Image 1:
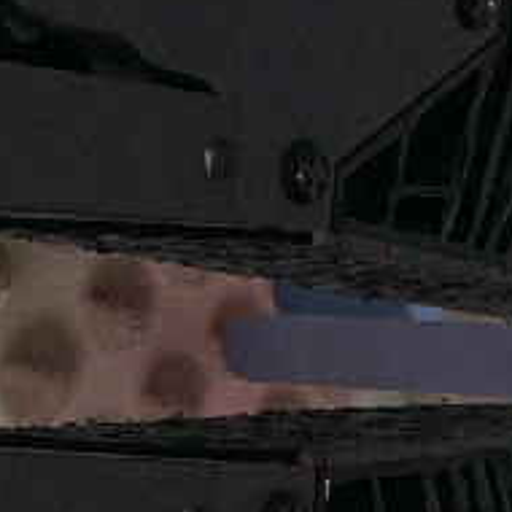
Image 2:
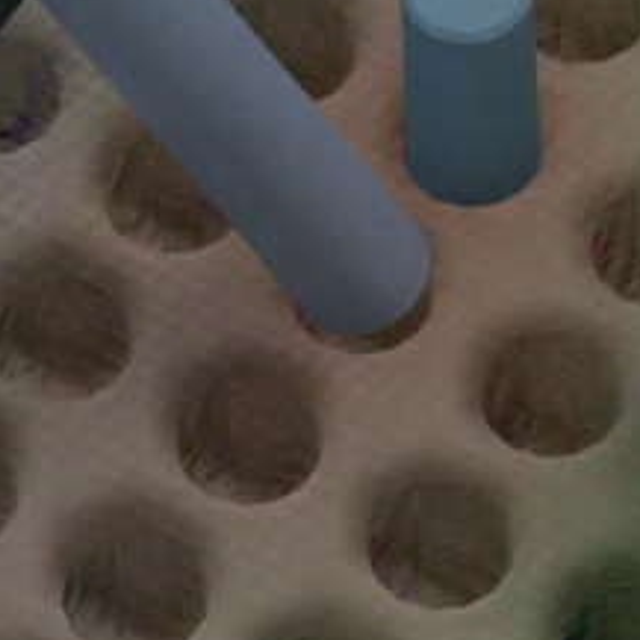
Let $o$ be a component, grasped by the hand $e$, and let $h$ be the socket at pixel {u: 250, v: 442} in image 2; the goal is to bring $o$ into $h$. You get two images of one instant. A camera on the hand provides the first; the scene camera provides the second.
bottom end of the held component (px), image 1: (256, 347)
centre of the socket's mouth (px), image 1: (170, 408)
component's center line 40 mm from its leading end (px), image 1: (467, 358)
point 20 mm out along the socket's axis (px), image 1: (323, 418)
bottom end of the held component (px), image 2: (363, 270)
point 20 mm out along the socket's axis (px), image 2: (236, 266)
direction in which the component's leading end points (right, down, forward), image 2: [0.36, 0.40, 0.84]
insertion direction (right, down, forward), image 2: [0.04, 0.52, 0.85]
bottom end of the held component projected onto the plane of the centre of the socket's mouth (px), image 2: (364, 293)
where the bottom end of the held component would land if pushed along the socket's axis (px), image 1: (237, 346)
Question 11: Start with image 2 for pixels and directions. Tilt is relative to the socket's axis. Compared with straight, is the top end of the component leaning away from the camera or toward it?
Toward
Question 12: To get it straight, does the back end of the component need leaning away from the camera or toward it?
Away from the camera
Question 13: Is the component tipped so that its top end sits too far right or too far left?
left
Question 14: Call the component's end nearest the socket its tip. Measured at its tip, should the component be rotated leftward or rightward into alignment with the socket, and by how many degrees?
Leftward, 19°
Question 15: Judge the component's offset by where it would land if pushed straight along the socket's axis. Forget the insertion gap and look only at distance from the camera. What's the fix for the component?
Move it toward the camera.
